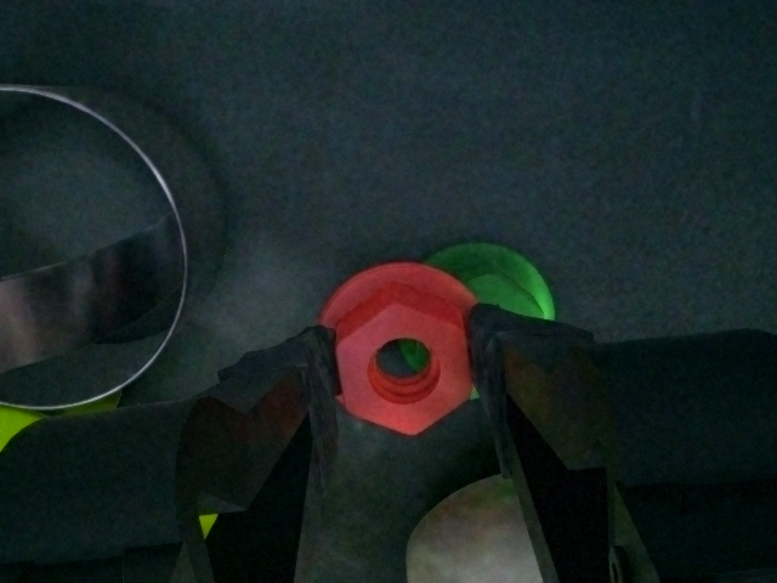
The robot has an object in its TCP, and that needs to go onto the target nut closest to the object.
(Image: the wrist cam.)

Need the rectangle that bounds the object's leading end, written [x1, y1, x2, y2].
[315, 260, 488, 421]
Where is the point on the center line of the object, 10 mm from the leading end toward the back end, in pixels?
(403, 364)
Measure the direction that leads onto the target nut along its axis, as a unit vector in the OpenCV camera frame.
[0.01, -0.26, 0.97]
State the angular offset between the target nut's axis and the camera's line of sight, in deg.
19.3°
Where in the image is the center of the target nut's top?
(481, 337)
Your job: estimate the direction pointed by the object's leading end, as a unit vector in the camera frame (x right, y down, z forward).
[-0.01, -0.32, 0.95]
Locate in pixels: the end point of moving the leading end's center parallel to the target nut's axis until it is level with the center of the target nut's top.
(402, 341)
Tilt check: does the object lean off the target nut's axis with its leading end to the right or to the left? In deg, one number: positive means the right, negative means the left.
-0.4
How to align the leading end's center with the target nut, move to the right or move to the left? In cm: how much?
Right, 1.57 cm
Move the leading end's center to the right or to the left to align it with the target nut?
Right
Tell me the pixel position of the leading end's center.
(402, 343)
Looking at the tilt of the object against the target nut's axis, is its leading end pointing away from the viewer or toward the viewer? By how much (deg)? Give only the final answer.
Toward, 4.0°
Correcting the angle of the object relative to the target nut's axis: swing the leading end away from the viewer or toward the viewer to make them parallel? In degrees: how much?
Away, 4.0°
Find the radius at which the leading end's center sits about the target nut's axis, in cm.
1.58 cm
